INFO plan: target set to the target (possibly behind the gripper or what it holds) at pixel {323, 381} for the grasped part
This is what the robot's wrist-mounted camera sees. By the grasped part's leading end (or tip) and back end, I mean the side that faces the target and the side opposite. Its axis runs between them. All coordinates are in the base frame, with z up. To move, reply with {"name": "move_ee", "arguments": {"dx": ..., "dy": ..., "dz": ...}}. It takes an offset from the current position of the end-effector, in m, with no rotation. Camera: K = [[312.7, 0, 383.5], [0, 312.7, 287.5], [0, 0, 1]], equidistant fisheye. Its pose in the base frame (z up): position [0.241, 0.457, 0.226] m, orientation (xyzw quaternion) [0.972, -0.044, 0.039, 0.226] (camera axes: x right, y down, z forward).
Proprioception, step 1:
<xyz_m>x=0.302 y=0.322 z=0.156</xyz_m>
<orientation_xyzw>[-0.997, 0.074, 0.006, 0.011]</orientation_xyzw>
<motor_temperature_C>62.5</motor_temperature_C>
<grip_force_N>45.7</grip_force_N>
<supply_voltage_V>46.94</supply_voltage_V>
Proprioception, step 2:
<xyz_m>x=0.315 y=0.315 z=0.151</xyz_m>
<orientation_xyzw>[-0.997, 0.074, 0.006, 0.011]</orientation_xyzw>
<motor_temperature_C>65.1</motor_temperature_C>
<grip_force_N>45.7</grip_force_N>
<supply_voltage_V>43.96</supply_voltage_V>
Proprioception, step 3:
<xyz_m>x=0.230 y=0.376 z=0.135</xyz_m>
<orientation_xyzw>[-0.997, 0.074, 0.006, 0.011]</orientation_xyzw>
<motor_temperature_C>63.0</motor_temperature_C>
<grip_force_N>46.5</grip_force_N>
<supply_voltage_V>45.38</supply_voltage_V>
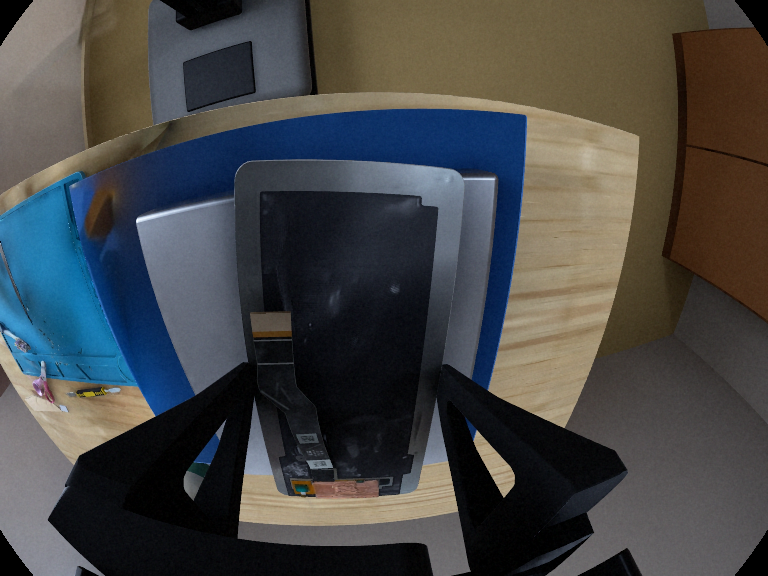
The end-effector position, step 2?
x=0.315 y=0.315 z=0.151
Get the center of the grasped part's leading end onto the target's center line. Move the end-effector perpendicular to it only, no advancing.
{"name": "move_ee", "arguments": {"dx": -0.015, "dy": -0.022, "dz": 0.000}}
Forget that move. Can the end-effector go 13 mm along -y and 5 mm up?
{"name": "move_ee", "arguments": {"dx": 0.000, "dy": -0.013, "dz": 0.005}}
